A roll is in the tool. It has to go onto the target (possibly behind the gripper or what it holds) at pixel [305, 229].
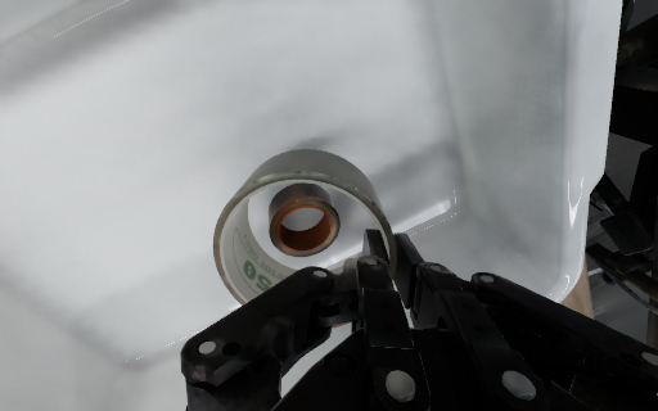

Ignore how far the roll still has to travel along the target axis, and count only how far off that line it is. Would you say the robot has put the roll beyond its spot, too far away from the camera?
No
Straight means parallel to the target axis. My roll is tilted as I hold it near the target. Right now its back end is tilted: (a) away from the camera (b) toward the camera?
b
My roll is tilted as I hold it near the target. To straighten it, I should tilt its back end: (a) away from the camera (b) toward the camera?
a
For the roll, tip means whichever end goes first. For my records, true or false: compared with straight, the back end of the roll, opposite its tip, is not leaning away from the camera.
True
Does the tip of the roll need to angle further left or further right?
Further left
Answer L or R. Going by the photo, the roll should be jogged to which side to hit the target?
L
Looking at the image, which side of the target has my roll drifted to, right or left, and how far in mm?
Right, 5.1 mm
